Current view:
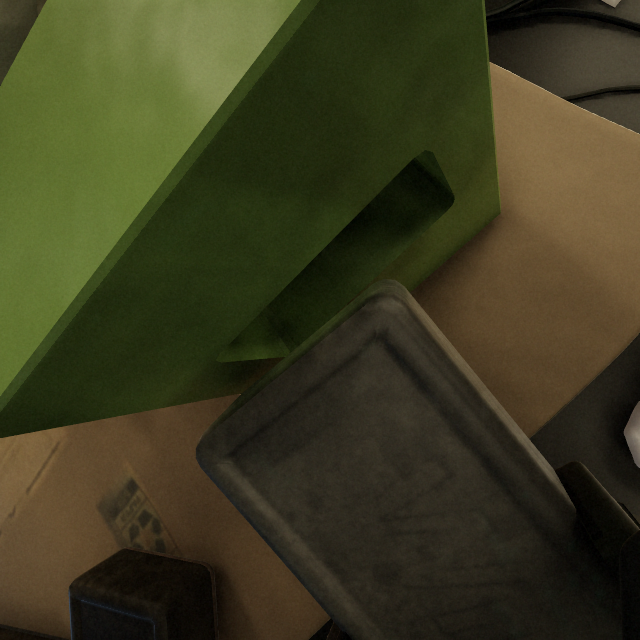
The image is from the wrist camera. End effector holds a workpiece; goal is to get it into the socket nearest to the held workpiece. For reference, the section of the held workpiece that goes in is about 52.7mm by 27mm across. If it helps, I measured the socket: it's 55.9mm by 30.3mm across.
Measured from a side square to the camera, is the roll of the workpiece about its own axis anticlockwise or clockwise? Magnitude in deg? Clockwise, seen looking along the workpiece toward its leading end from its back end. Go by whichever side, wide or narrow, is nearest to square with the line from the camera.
21° anticlockwise
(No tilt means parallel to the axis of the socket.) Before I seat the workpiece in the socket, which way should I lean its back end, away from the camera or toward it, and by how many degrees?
Toward the camera, by 22 degrees.
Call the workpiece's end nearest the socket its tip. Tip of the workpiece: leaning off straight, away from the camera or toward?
Toward
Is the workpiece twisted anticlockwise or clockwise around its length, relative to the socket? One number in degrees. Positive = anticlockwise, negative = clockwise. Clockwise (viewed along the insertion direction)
-3
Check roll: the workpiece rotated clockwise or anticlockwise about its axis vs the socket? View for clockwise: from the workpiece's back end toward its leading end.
clockwise
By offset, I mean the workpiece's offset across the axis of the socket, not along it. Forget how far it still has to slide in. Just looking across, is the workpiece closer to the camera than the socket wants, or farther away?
farther away
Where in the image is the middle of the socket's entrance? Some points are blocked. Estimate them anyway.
[341, 277]
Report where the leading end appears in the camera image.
[292, 350]
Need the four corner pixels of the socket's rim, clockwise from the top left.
[431, 139], [456, 202], [289, 357], [210, 362]
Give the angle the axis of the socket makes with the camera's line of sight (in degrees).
68
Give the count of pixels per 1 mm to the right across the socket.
4.8
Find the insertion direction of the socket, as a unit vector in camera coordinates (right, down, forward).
[-0.57, -0.76, 0.32]
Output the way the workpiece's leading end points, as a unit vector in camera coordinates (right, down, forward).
[-0.64, -0.77, -0.05]
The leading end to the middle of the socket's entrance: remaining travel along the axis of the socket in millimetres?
5.6 mm
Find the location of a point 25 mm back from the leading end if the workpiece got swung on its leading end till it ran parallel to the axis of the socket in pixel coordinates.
[364, 452]
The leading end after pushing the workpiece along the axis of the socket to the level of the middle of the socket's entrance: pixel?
[278, 330]
